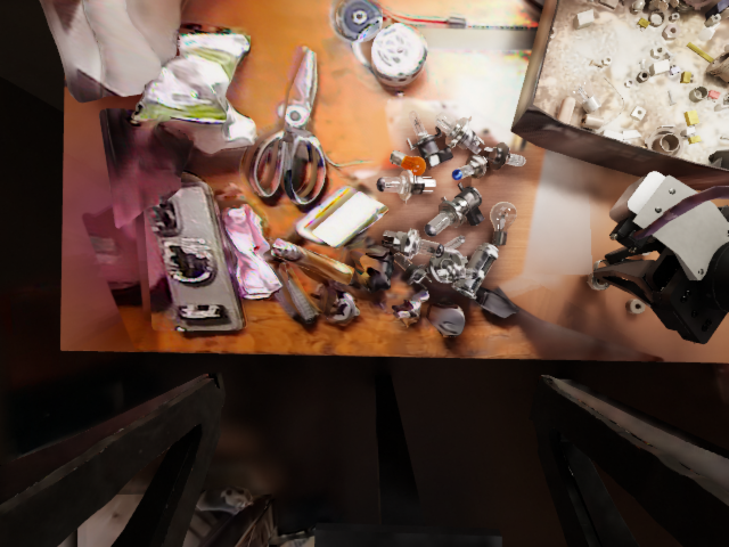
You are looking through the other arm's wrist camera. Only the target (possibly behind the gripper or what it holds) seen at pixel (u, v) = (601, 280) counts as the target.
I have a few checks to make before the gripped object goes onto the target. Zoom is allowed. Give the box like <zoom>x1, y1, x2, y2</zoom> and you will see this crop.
<zoom>510, 190, 630, 310</zoom>
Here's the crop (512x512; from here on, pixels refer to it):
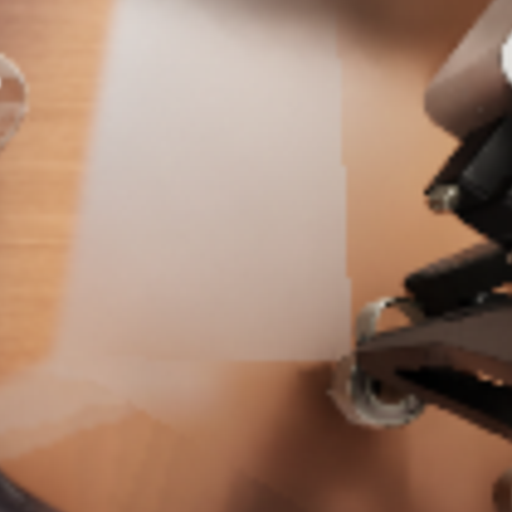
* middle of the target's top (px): [391, 386]
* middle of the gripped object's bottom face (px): [385, 332]
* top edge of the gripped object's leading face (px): [380, 300]
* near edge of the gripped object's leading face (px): [352, 334]
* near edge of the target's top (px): [350, 389]
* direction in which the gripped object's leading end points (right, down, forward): [0.00, 0.12, 0.99]
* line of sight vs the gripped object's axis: 37 degrees
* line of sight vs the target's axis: 35 degrees
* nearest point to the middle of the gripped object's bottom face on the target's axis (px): [399, 386]
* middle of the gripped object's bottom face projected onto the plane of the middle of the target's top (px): [377, 333]

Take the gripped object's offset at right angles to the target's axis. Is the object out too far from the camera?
No

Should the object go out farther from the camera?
Yes

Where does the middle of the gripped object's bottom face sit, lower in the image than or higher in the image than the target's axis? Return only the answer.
higher

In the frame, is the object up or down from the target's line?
It's up from the line in the frame.

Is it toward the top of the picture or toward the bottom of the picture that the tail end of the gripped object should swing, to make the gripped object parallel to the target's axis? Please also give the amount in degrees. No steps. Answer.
down, 4 degrees
